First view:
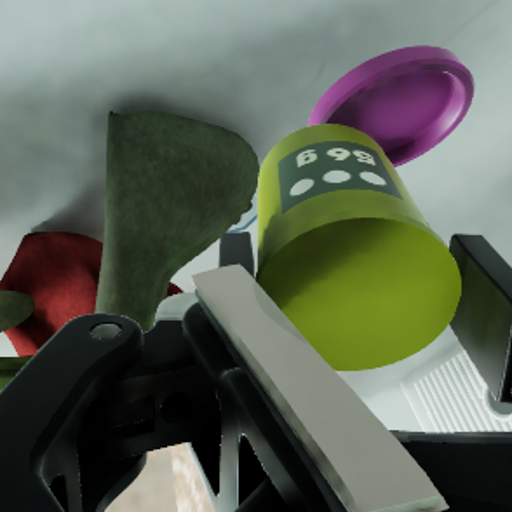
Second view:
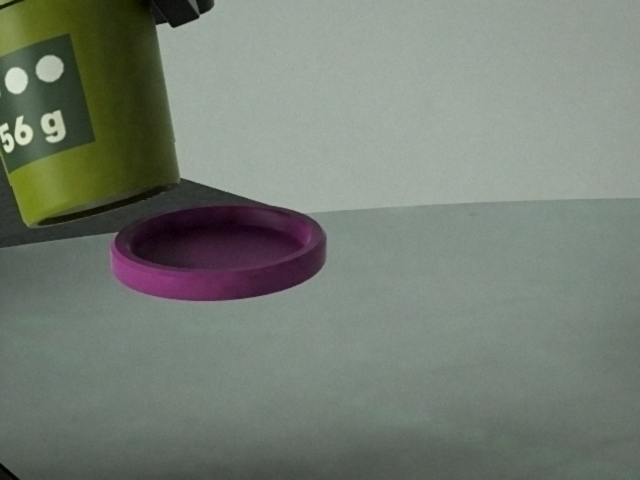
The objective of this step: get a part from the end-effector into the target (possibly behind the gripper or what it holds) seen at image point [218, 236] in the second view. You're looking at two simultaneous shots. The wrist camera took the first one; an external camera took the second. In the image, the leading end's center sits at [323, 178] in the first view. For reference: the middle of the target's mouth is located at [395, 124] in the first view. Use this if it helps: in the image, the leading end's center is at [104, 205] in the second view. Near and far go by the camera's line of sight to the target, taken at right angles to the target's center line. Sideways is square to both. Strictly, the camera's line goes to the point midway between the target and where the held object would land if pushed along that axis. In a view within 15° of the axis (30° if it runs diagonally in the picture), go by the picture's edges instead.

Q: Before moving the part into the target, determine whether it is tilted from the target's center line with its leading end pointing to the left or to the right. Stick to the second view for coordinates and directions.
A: right

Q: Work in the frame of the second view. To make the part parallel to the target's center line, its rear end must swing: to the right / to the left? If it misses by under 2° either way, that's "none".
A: right

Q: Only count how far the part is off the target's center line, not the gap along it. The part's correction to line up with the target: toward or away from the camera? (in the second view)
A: Away

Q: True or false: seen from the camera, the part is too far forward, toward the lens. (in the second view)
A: True

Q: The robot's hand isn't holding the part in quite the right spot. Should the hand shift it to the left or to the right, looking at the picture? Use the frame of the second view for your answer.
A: It should shift it to the right.

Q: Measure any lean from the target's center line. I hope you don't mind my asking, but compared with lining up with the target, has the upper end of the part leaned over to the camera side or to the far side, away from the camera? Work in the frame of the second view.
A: Far side
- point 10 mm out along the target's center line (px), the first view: [409, 150]
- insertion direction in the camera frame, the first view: [-0.28, -0.79, 0.55]
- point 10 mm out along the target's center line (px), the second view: [216, 195]
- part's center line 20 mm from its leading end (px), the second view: [79, 121]
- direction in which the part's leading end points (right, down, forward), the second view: [0.28, 0.96, -0.05]
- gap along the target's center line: 9.6 mm
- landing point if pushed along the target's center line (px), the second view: [107, 245]
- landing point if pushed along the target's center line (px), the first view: [311, 152]
